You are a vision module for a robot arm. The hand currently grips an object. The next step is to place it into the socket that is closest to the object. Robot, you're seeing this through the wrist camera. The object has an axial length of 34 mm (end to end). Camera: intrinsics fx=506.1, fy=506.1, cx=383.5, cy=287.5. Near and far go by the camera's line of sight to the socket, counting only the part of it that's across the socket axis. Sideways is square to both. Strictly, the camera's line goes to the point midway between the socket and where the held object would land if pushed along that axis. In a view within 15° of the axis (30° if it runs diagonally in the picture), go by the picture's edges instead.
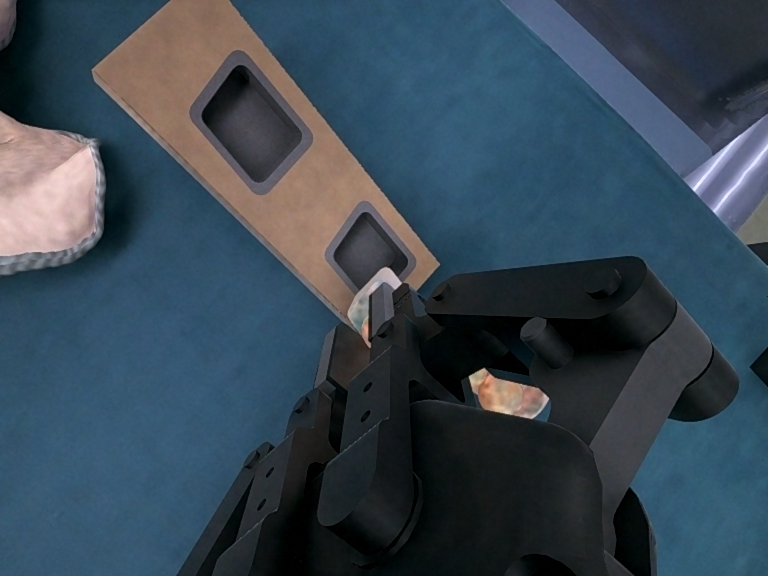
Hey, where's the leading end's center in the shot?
x=388, y=307
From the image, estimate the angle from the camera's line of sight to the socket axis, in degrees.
28.5
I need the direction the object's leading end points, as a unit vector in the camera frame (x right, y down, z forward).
[0.09, -0.28, 0.95]
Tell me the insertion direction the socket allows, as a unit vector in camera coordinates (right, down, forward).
[-0.46, -0.24, 0.85]
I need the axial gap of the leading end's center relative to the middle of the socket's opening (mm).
9.3
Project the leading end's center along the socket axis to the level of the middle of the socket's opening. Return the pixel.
x=378, y=301
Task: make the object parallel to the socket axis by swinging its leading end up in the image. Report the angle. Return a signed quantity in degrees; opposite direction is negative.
-16.8
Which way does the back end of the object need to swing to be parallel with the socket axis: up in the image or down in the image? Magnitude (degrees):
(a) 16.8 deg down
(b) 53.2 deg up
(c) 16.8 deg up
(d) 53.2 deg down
c
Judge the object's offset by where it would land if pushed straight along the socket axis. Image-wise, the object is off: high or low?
Low
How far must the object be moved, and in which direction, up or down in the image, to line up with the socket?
13.6 mm up
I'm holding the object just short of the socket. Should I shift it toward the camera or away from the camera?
I should shift it toward the camera.
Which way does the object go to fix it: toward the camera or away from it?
Toward the camera, 12.7 mm.
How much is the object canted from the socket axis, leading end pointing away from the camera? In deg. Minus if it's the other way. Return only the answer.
28.3
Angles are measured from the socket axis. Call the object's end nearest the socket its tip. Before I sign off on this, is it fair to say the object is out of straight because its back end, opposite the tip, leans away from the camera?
No
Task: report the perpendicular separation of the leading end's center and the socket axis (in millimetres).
18.6
